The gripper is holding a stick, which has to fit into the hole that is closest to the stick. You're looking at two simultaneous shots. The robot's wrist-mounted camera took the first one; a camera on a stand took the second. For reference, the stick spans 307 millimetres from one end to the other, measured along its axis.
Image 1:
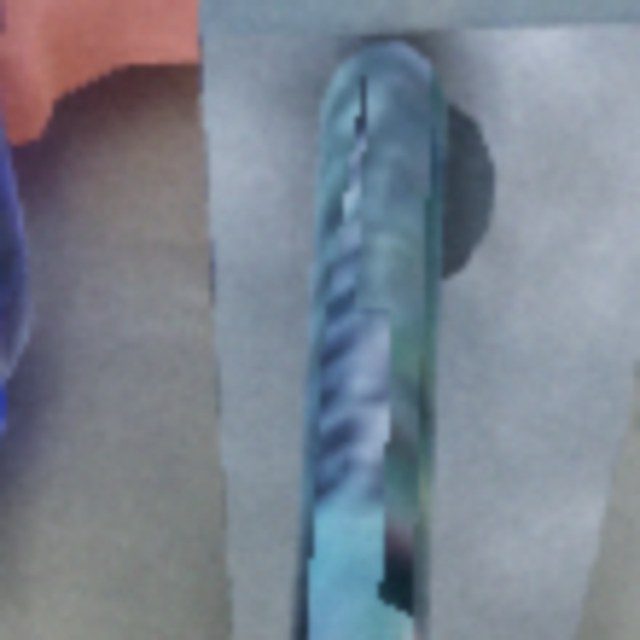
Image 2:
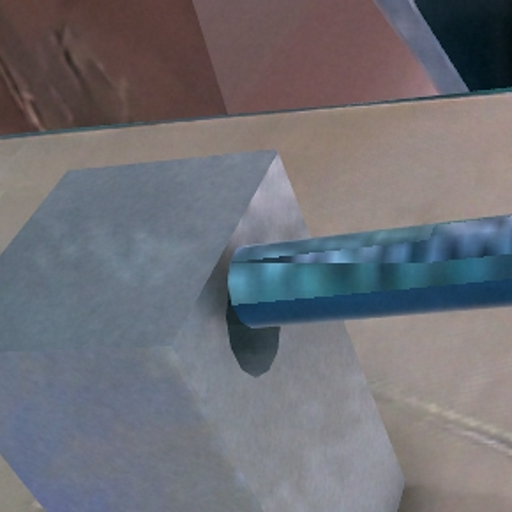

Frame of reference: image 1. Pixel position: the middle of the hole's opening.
(406, 200)

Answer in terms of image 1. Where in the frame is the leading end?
(382, 124)

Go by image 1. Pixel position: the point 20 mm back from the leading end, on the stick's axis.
(373, 323)

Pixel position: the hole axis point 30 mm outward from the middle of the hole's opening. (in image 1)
(390, 503)

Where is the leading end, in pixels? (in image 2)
(249, 286)

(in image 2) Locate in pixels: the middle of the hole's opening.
(254, 320)

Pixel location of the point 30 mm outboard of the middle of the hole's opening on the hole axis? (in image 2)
(472, 310)

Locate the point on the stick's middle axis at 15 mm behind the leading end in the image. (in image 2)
(359, 275)

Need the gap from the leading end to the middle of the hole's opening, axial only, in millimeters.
3

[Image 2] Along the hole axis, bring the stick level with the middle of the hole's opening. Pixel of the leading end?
(227, 288)

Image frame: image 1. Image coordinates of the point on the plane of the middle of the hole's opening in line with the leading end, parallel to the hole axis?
(384, 93)

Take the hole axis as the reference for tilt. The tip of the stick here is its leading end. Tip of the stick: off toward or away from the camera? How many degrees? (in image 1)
Away, 2.4°

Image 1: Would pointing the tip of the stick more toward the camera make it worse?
No

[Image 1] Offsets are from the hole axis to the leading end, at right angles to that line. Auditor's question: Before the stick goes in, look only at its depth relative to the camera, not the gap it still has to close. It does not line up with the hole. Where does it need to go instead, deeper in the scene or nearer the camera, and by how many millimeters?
Deeper in the scene, 8 mm

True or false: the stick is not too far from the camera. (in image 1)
True

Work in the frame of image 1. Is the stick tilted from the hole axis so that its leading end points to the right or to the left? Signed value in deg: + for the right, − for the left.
-0.6

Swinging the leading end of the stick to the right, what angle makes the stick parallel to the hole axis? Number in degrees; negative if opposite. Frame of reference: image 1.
0.6
